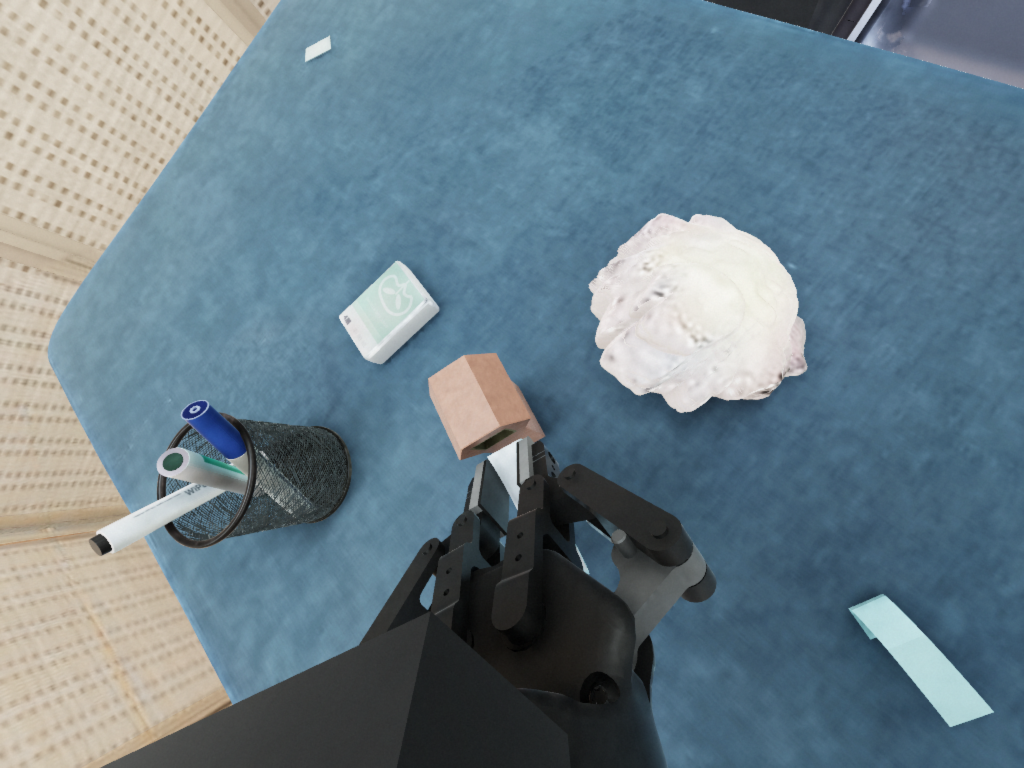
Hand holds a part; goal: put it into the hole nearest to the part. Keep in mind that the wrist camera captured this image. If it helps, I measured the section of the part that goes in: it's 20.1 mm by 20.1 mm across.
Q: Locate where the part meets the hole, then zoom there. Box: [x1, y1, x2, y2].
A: [460, 390, 570, 500]
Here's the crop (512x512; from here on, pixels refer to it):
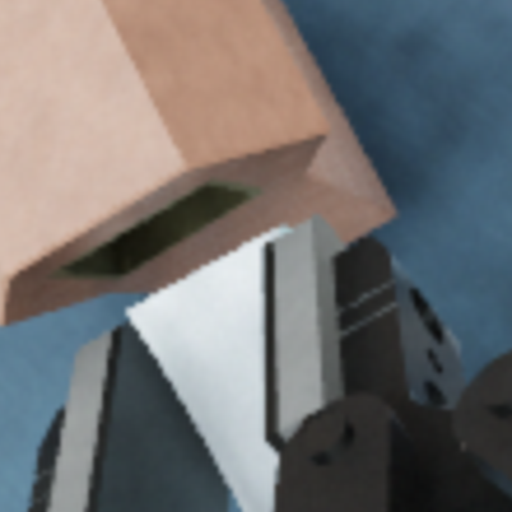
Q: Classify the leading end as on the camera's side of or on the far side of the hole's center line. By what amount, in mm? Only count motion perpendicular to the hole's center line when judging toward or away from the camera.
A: Hard to tell from this view: somewhere between 9.0 mm to the camera's side and 3.0 mm to the far side. A closer look or another angle would help.
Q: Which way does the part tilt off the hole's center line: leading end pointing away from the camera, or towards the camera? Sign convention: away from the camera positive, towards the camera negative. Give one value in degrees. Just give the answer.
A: -1
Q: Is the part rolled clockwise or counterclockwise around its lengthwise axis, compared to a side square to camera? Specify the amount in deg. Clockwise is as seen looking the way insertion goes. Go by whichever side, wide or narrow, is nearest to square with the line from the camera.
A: 10° counterclockwise
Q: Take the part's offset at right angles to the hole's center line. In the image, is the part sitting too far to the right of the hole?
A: Yes
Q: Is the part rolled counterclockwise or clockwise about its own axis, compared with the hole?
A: clockwise
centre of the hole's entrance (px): (162, 232)
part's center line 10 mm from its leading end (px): (252, 338)
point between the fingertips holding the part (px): (246, 373)
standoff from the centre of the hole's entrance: 6.5 mm
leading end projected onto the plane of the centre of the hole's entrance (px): (190, 213)
